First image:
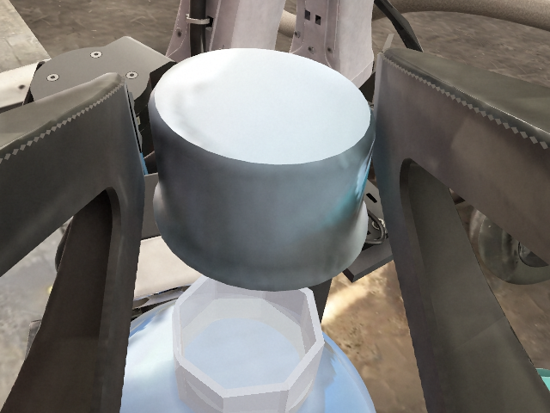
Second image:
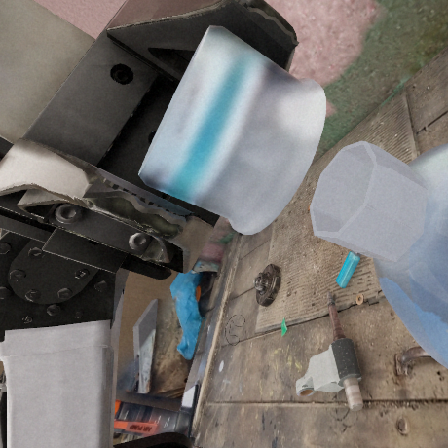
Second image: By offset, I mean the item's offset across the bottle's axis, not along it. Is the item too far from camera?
No
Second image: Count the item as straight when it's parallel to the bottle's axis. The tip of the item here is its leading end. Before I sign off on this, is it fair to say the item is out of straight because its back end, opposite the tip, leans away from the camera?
No
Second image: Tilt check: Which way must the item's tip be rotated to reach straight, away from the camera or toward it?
The tip must be rotated 4.2° toward the camera.
